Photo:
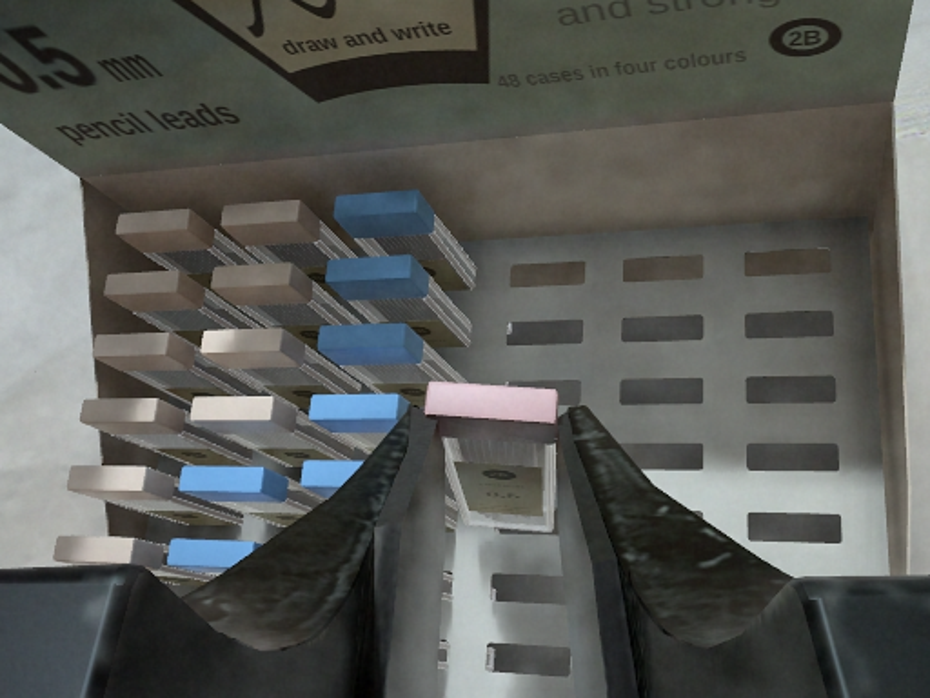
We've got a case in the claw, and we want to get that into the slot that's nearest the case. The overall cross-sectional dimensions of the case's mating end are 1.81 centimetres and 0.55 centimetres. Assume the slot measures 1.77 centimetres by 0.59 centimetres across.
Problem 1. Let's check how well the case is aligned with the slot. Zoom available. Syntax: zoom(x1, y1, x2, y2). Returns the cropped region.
zoom(310, 380, 620, 690)
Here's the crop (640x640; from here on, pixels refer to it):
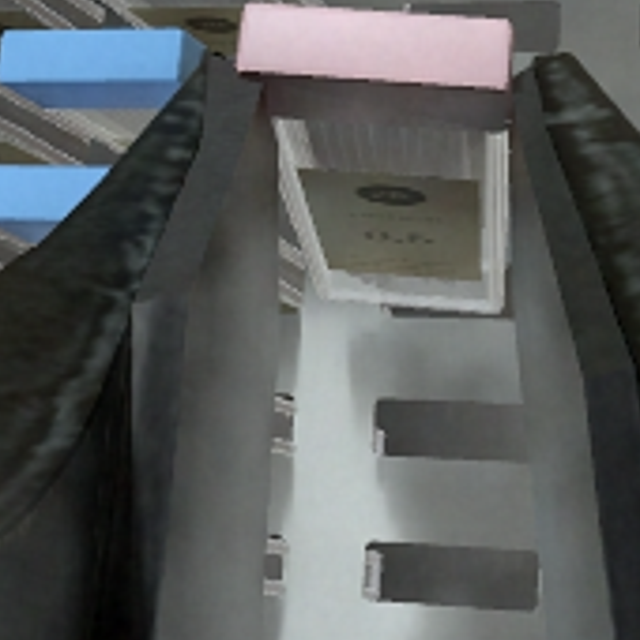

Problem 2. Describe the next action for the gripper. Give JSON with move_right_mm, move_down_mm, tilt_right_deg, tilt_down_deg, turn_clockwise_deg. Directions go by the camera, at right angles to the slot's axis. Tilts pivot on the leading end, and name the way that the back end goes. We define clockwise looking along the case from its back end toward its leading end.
{"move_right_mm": 3.0, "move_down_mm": -0.5, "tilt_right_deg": -13, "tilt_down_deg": 2, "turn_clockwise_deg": -1}

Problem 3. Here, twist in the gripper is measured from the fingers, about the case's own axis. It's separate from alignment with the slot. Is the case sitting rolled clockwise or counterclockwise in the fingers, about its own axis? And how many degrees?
Clockwise, 6.0°

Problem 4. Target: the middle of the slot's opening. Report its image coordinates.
(464, 290)

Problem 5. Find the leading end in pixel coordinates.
(412, 281)

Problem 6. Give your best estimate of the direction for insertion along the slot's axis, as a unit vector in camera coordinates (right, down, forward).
[0.30, 0.31, 0.90]

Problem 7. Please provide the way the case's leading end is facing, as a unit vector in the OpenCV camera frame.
[0.07, 0.37, 0.93]

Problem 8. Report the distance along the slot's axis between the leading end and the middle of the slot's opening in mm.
9.4 mm

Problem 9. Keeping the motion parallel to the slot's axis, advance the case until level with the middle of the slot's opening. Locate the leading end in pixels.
(435, 296)
